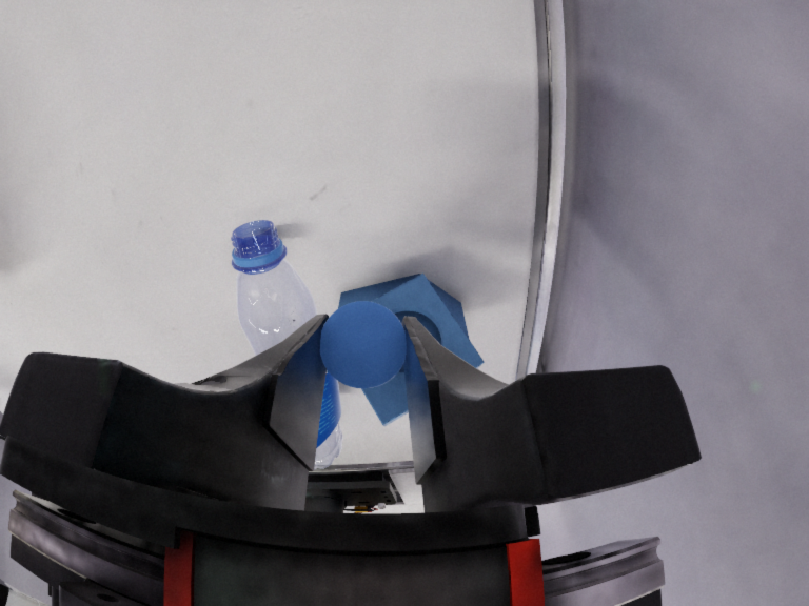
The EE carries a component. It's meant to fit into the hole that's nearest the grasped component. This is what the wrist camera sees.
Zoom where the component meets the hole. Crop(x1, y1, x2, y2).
crop(270, 270, 500, 500)
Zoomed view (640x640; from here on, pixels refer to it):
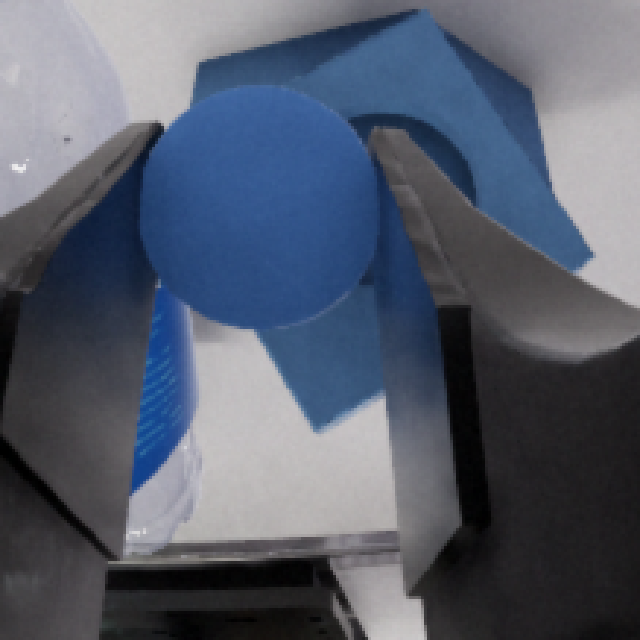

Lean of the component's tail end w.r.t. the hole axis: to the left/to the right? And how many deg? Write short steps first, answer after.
Leading end at (265, 212)
10 mm back along its center line: (258, 207)
If it were straight, that would be at (259, 193)
The difference has a component of 0.3 px to the left
At about 7.63 px/mm, that's 0.3 / 7.63 = 0.0 mm
Its tail end leans asin(0.0 / 10) = 0° that way
=> 0°

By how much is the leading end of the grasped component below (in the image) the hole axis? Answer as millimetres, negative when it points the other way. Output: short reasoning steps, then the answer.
Leading end at (265, 212), hole at (385, 190)
Gap along the axis ≈ 44.5 mm
Pushed straight in, it lands at (287, 274)
Its miss has a component of 84.5 px toward the bottom of the picture
Scale that way ≈ 5.28 px/mm
Offset = 84.5 / 5.28 = 16.0 mm
=> 16.0

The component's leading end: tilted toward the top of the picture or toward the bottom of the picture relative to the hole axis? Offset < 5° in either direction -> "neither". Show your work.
Leading end at (265, 212)
10 mm back along its center line: (258, 207)
If it were straight, that would be at (259, 193)
The difference has a component of 13.6 px toward the bottom of the picture
At about 7.44 px/mm, that's 13.6 / 7.44 = 1.8 mm
Its tail end leans asin(1.8 / 10) = 10° that way, so its leading end points toward the top of the picture
=> up

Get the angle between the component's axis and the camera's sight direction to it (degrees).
7

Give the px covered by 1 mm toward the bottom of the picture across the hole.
5.2

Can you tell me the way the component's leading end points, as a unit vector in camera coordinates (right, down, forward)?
[-0.01, 0.19, 0.98]
